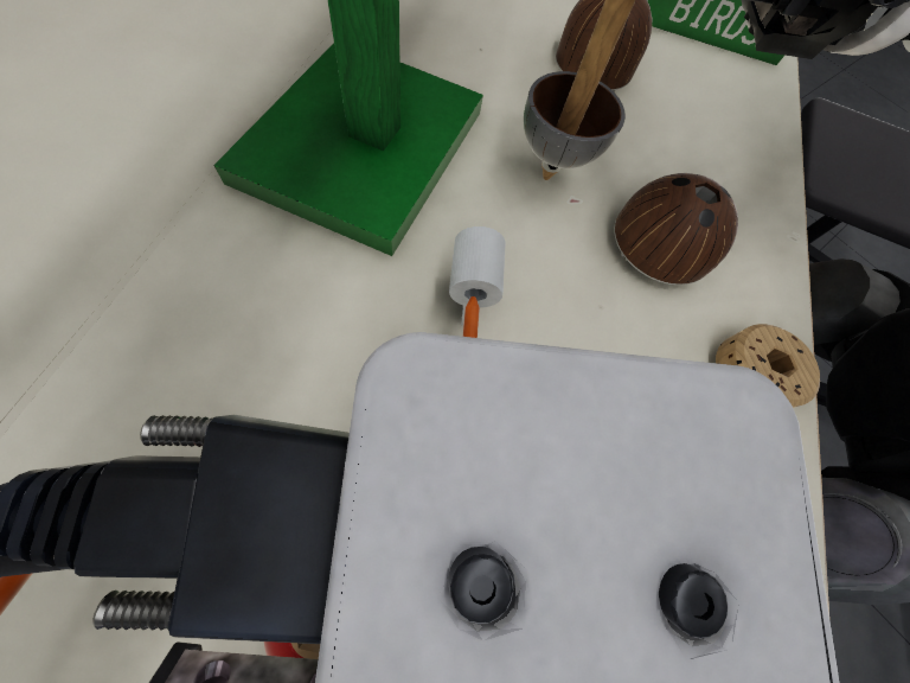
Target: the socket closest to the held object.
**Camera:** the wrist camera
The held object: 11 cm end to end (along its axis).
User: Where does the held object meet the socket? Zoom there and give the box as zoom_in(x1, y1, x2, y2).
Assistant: zoom_in(410, 220, 530, 340)
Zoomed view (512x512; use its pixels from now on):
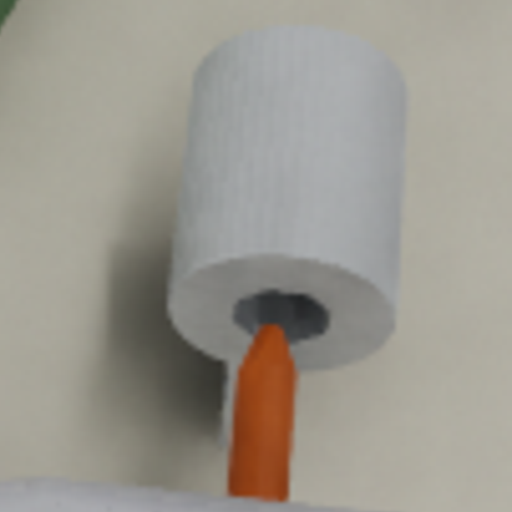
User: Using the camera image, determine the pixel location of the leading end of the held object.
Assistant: (270, 329)
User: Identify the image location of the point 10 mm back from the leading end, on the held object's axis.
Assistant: (263, 409)
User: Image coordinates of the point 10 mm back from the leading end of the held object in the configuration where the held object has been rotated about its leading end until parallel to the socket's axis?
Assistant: (263, 408)
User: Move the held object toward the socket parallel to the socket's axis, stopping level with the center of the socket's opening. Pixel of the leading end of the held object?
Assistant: (275, 268)
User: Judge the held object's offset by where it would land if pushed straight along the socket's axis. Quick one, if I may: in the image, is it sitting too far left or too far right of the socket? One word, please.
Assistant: left
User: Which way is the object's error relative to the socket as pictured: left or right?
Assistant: Left
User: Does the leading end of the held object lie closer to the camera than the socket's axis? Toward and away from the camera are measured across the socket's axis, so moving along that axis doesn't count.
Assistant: Yes
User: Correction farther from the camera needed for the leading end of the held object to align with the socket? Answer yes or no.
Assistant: Yes
